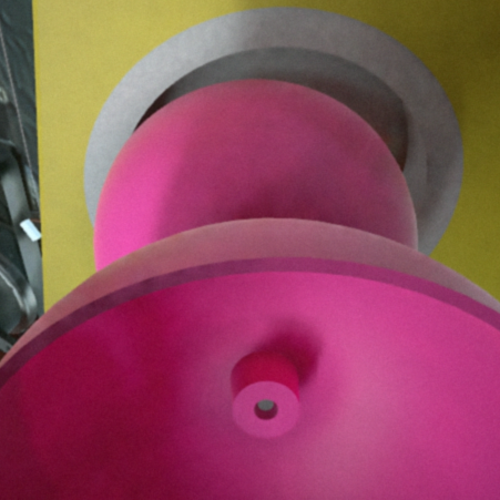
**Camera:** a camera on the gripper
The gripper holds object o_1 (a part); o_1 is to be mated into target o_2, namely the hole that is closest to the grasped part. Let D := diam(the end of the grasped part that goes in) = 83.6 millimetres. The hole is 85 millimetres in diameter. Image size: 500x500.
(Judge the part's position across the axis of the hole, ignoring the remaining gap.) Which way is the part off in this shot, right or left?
It's off to the left.
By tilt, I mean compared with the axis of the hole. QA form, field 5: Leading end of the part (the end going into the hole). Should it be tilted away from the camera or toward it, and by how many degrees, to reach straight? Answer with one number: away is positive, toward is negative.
-13°
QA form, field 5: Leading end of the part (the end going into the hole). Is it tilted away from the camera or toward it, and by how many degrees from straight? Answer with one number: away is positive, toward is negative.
13°
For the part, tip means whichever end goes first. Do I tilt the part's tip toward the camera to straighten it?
Yes.
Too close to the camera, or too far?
Too far.
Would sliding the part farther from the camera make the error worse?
Yes
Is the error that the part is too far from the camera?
Yes
